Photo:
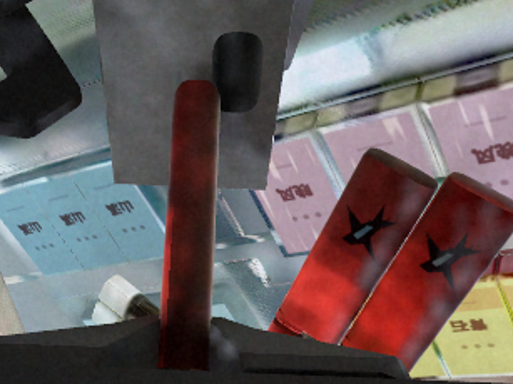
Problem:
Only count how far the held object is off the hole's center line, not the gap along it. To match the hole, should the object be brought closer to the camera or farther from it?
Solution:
Closer
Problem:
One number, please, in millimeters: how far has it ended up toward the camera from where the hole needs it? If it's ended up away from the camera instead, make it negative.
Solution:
-6.0 mm
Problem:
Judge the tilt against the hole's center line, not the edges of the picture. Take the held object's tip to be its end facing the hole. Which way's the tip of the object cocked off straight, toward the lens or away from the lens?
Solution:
Toward
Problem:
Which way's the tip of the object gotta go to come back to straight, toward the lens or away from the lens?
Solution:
Away
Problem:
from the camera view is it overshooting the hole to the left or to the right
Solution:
to the left
